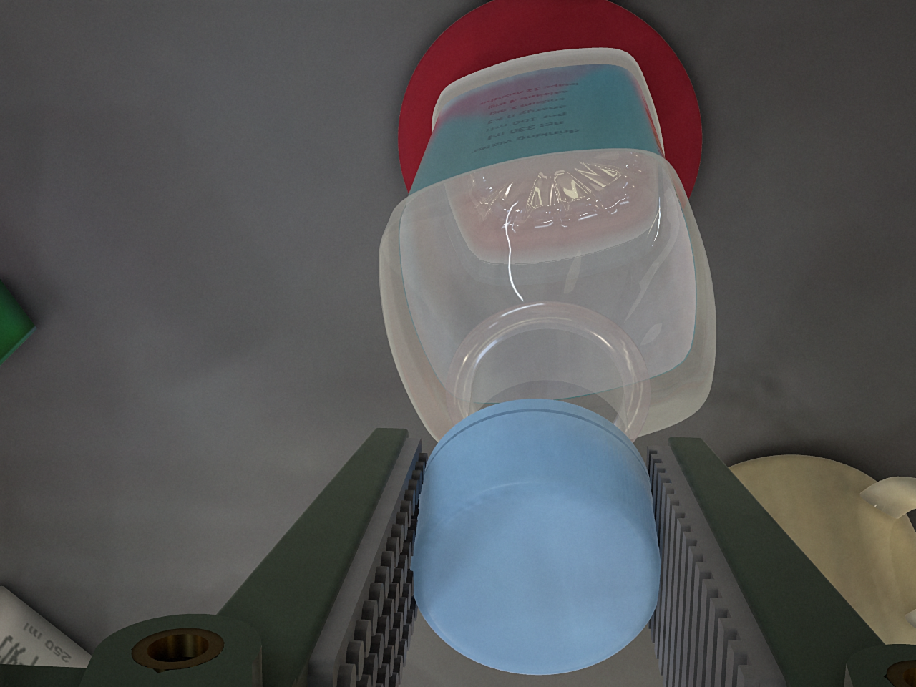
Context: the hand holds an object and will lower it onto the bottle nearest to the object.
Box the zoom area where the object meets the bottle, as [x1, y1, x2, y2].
[260, 127, 820, 687]
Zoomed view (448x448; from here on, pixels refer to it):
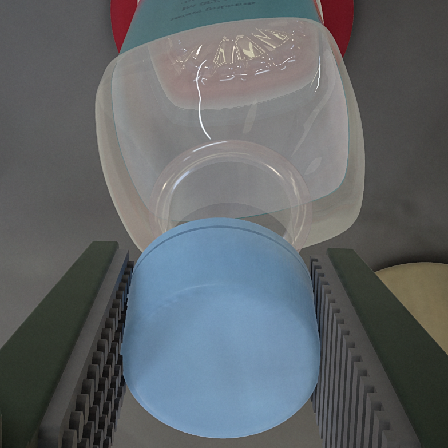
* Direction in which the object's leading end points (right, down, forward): [0.07, -0.47, 0.88]
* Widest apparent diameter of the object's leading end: 183 px
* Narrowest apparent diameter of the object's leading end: 149 px
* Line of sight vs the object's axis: 36°

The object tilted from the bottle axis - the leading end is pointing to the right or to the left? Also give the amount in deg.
Left, 1°
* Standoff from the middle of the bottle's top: 30.4 mm
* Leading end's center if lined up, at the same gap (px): [229, 303]
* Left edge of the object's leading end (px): [129, 292]

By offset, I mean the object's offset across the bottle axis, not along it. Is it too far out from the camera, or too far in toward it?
Too far in toward the camera, 1.7 mm.
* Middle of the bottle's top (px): [229, 216]
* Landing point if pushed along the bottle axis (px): [222, 208]
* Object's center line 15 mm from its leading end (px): [220, 351]
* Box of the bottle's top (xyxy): [148, 141, 312, 284]
